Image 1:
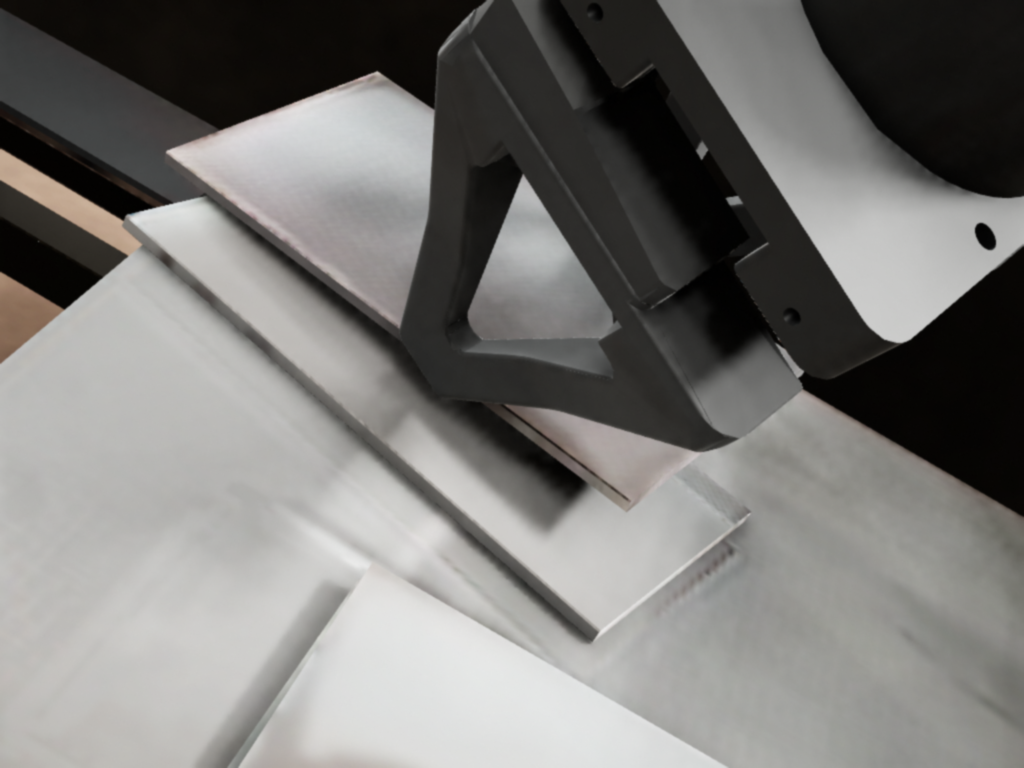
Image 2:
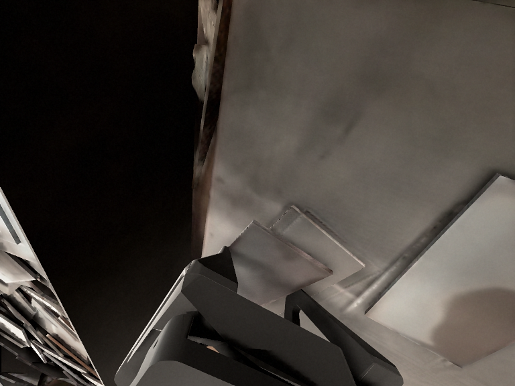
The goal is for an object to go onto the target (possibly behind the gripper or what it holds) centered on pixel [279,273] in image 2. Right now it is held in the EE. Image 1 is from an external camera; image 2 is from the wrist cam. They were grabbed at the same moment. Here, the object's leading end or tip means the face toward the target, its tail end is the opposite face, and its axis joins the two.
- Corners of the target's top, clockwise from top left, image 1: (123, 214), (332, 165), (754, 511), (600, 633)
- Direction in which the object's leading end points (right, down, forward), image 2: [0.30, -0.60, 0.74]
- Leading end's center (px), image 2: (251, 275)
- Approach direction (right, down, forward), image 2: [0.41, -0.43, 0.80]
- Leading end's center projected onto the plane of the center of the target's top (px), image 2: (257, 265)
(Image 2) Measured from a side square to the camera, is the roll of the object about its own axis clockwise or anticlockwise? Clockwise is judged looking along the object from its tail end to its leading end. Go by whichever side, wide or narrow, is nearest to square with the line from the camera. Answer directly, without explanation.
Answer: Clockwise
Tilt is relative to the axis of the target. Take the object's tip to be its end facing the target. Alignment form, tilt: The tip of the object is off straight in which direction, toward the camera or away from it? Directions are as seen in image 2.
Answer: The tip is off straight by 8° toward the camera.
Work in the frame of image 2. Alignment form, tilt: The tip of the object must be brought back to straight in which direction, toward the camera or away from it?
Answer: The tip must be brought back 8° away from the camera.
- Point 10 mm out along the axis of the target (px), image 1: (470, 326)
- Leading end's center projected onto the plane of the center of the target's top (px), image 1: (458, 316)
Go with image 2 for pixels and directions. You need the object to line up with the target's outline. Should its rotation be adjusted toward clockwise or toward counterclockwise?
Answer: It should be adjusted toward counterclockwise.
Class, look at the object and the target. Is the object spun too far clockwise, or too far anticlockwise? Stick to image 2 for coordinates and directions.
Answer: clockwise
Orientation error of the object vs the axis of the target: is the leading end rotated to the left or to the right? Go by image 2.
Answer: Left
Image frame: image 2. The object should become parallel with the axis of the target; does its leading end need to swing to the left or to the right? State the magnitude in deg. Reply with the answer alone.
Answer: Right, 9 degrees
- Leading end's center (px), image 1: (484, 269)
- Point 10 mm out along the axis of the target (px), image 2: (274, 282)
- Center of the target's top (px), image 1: (448, 367)
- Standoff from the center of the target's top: 12 mm
